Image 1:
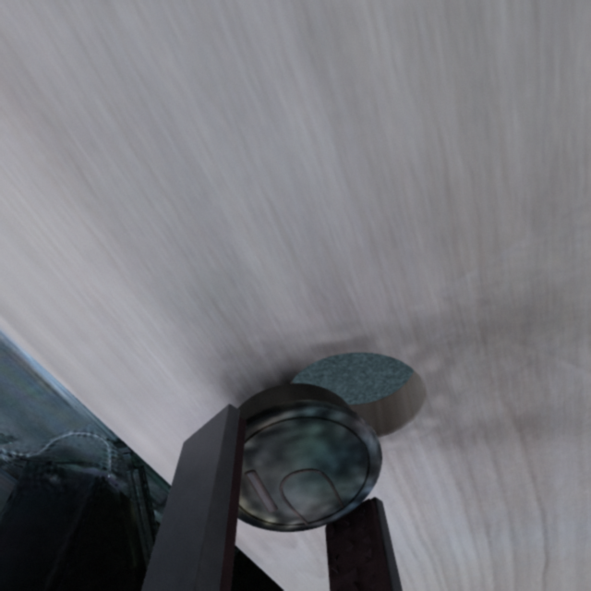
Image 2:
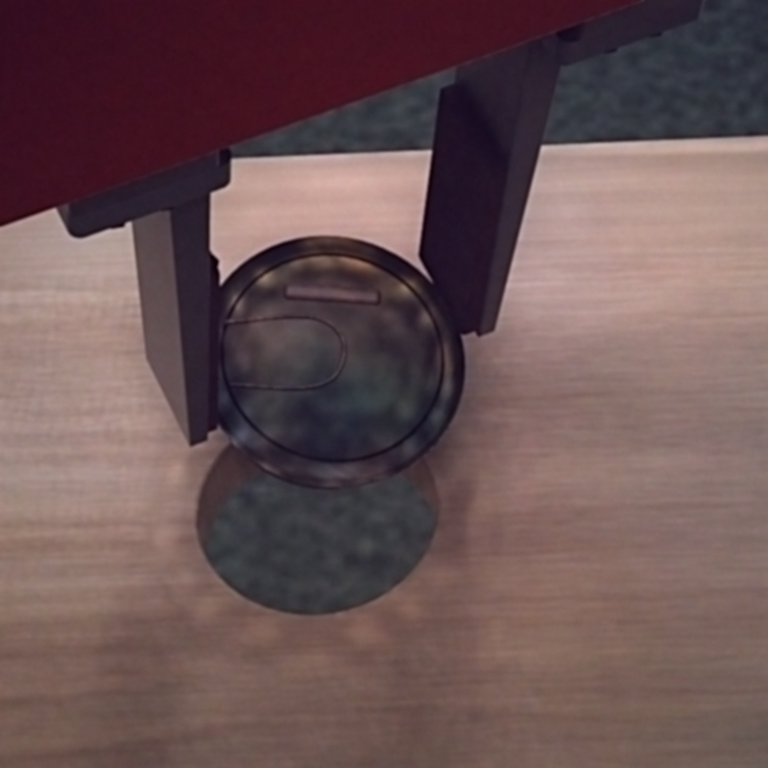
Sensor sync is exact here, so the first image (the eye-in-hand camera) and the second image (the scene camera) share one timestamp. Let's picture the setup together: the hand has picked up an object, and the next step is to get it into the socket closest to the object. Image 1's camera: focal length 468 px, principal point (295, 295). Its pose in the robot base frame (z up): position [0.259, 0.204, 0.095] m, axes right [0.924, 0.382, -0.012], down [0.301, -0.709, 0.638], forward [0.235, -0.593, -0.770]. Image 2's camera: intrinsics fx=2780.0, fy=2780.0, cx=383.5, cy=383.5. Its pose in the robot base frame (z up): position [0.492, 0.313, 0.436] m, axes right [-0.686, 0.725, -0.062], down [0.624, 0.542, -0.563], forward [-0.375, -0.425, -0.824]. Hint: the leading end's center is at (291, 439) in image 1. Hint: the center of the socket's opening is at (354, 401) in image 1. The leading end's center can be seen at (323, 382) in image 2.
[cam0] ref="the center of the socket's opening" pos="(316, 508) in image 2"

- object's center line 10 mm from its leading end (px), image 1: (295, 462)
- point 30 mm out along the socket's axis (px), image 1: (364, 490)
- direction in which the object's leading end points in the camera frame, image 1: [-0.13, -0.41, 0.90]
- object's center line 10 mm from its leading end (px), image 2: (329, 363)
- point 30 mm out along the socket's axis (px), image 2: (302, 419)
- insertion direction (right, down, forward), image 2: [0.06, 0.56, 0.82]
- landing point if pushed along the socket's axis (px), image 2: (328, 413)
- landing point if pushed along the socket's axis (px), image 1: (292, 411)
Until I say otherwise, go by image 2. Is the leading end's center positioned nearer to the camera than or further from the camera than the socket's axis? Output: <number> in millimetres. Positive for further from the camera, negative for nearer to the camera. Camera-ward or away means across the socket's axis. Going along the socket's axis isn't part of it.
+21
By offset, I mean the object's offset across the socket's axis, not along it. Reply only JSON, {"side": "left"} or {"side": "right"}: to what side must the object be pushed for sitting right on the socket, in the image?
{"side": "left"}
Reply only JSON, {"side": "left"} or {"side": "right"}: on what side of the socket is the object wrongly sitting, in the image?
{"side": "right"}
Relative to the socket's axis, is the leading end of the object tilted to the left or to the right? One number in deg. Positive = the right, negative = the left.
-9
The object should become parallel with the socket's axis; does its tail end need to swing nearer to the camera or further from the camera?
further
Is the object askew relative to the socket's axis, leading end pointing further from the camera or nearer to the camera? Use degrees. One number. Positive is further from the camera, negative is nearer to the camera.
+14
